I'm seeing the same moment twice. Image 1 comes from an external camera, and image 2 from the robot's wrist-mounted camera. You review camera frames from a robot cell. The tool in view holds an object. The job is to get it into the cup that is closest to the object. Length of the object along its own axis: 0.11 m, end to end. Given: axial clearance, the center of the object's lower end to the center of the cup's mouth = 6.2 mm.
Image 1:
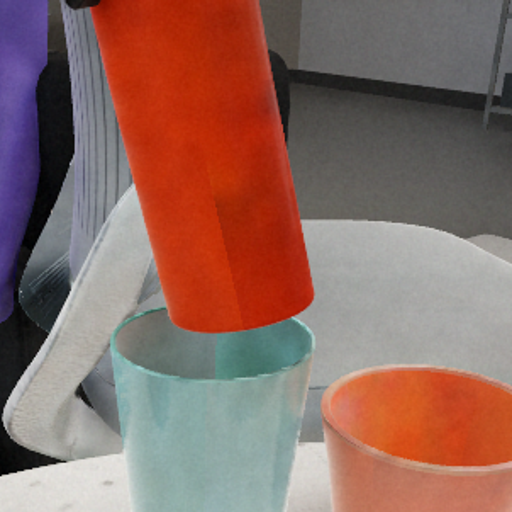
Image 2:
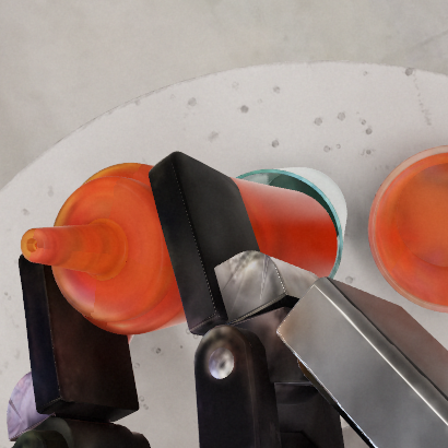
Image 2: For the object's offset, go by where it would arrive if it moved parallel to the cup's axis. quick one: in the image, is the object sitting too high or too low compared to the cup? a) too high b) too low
a

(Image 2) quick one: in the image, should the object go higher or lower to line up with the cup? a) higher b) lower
b

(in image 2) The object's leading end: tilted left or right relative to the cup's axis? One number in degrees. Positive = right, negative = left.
9

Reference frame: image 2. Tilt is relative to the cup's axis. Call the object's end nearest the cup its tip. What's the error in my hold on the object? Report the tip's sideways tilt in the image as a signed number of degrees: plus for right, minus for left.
9°

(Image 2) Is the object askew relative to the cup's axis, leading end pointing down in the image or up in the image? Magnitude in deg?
down, 6°

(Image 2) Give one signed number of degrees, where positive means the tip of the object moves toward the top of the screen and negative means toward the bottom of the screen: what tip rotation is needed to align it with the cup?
6
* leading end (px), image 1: (242, 309)
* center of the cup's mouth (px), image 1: (212, 337)
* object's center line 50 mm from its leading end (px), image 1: (206, 80)
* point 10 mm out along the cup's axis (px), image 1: (213, 296)
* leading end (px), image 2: (286, 244)
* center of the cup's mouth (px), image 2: (268, 242)
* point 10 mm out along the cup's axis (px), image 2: (262, 248)
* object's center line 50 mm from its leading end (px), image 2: (217, 257)
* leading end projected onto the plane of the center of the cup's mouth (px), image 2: (289, 240)
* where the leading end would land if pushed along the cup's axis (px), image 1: (241, 334)
